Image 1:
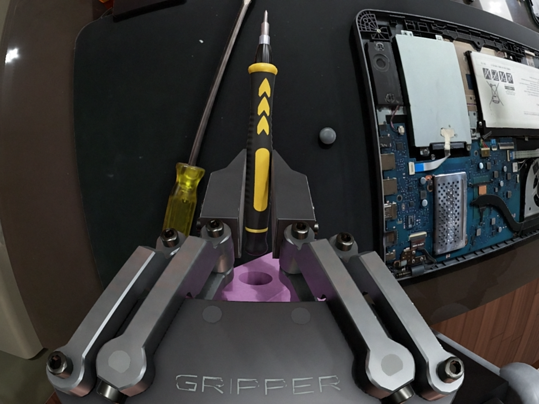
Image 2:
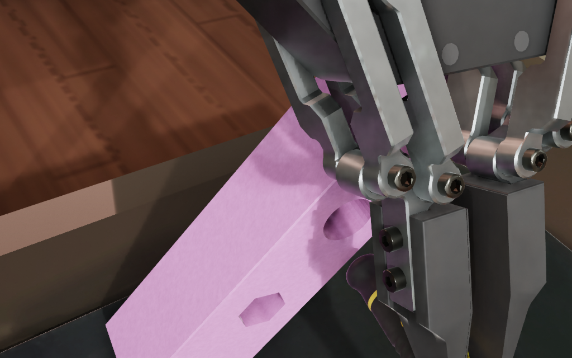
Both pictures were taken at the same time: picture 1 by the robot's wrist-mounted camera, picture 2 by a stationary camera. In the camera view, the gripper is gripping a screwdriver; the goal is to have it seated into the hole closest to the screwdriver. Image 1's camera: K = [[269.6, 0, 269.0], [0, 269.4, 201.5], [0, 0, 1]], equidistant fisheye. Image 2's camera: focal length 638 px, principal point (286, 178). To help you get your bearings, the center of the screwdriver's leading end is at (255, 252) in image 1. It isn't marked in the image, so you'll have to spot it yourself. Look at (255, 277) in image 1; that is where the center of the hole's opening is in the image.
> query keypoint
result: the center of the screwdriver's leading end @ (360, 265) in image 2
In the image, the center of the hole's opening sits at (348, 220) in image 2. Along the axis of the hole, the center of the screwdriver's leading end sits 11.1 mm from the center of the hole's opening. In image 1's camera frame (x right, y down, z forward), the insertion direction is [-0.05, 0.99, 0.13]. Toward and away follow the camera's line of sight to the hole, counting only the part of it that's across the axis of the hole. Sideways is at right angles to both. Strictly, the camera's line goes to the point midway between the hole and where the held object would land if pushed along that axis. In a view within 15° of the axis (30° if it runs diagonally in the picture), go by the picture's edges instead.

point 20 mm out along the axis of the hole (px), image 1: (256, 241)
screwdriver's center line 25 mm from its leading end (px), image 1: (257, 208)
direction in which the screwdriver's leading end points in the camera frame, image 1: [-0.04, 0.98, 0.21]
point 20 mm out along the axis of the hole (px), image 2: (381, 266)
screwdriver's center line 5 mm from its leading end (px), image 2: (368, 276)
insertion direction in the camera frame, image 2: [-0.44, -0.66, 0.61]
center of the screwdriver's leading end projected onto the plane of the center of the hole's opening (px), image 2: (342, 240)
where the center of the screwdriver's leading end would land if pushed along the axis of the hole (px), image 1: (255, 270)
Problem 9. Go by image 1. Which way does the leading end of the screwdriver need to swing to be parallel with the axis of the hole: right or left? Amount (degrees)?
left, 1°
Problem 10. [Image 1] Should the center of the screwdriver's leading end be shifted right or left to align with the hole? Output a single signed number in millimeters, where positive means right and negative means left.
0.4
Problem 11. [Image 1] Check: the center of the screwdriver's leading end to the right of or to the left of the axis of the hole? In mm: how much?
left, 0.4 mm
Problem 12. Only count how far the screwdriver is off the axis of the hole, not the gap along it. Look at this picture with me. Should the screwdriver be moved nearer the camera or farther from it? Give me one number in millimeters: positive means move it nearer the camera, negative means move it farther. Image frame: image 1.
+9.8 mm
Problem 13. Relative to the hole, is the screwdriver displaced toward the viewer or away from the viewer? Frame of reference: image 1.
Away from the viewer
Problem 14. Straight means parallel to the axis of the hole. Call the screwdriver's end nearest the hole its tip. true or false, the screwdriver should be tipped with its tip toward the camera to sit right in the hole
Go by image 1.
true
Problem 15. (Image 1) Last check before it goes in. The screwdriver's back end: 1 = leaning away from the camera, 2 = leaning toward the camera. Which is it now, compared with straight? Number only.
2
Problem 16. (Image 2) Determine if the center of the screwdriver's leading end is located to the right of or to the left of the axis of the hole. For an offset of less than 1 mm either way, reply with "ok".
left
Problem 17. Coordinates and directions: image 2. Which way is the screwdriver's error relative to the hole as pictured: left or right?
Left
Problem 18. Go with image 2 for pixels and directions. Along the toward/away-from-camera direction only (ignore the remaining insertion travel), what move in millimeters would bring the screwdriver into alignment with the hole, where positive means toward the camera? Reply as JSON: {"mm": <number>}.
{"mm": 8.3}
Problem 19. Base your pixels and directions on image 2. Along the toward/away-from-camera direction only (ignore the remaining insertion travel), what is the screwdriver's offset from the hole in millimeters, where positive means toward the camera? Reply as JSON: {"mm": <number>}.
{"mm": -8.3}
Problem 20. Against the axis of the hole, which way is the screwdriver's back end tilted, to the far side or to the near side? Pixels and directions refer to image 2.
near side
